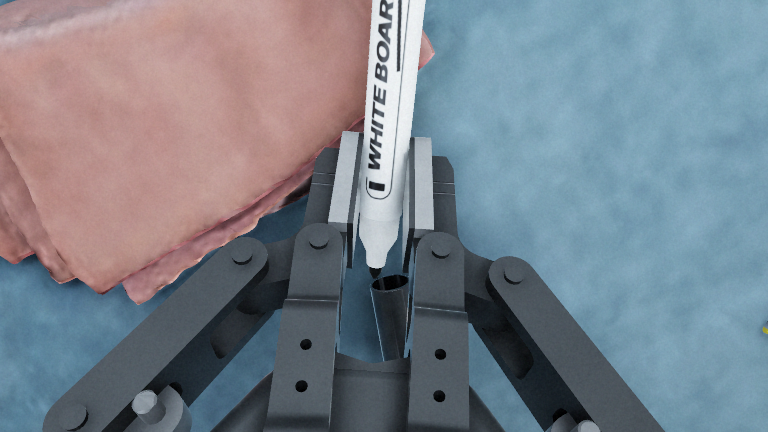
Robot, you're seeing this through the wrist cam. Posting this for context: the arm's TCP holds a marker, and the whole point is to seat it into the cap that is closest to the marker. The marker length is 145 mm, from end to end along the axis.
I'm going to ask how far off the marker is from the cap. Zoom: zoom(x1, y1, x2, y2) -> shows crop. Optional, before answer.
zoom(300, 170, 450, 320)
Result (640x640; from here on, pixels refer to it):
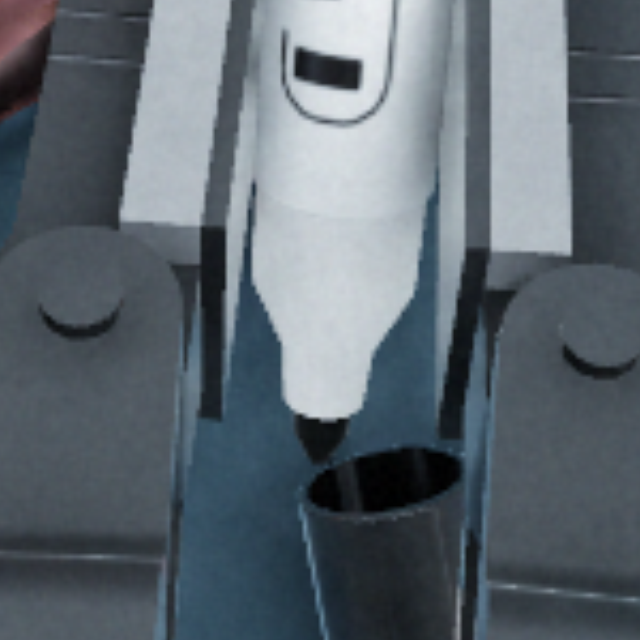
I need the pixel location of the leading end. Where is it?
(318, 458)
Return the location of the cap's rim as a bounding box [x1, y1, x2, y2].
[307, 449, 462, 513]
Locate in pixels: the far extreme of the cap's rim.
(379, 452)
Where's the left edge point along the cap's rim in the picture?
(307, 494)
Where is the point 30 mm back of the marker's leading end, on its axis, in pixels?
(347, 130)
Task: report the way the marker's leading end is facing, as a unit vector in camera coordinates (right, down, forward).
[-0.08, 0.88, 0.47]
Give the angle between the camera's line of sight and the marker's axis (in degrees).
55.6°
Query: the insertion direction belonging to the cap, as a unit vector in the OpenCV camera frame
[0.17, 0.95, 0.25]
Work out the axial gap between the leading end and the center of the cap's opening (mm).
3.5 mm
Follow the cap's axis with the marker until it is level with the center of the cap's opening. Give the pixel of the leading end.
(325, 498)
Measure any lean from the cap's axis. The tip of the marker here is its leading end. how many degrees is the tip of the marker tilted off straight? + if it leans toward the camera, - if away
-14.3°
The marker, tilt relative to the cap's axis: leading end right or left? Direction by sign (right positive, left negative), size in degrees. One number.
-13.0
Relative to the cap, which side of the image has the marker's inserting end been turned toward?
Left
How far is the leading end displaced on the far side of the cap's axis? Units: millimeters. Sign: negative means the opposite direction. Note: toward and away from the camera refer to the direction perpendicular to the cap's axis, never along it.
-1.6
